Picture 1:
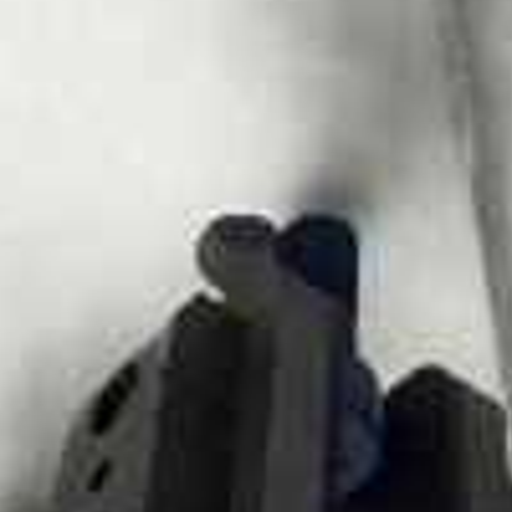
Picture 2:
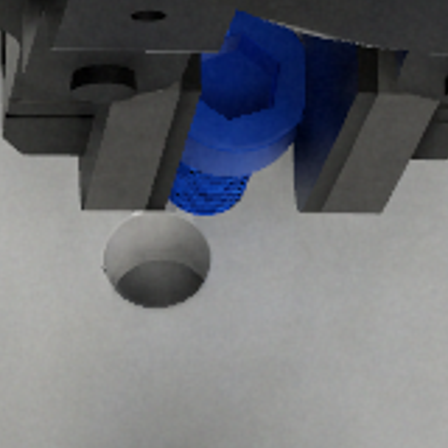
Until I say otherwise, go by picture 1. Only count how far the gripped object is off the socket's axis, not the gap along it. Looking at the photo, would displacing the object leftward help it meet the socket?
Yes
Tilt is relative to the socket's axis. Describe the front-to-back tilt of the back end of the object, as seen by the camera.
Leaning away from the camera
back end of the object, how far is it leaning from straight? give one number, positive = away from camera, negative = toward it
+13°
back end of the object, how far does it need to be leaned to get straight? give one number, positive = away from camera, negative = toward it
-13°
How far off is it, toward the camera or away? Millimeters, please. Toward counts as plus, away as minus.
+3.2 mm
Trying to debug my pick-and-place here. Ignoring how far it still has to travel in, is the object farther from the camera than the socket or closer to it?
Closer
